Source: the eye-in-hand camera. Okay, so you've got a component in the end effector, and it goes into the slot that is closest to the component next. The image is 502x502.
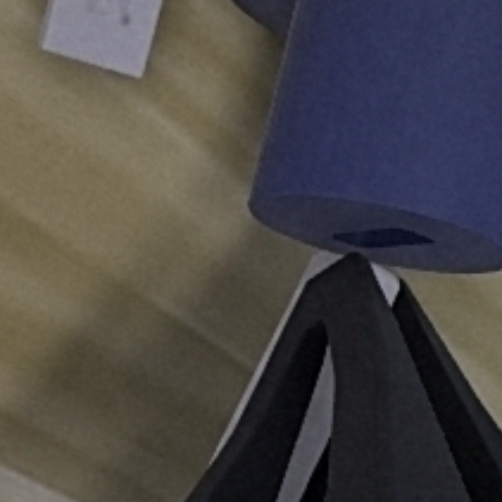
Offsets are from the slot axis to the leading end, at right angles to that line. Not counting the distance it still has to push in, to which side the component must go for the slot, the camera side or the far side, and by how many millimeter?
To the camera side, 3.6 mm.

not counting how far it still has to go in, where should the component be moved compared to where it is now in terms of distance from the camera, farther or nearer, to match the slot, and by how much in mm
nearer, 3.6 mm

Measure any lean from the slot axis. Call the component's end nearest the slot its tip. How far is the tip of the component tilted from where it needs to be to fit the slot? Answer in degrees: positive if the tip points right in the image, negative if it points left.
+14°

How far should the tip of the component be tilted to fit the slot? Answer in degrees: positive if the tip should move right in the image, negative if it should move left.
-14°

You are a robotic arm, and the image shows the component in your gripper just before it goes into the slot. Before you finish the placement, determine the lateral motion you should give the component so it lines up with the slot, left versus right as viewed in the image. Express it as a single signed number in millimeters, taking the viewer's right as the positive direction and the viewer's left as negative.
+3.0 mm

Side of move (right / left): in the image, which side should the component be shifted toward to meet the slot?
Right

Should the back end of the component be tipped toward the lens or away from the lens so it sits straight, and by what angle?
Toward the lens, 2°
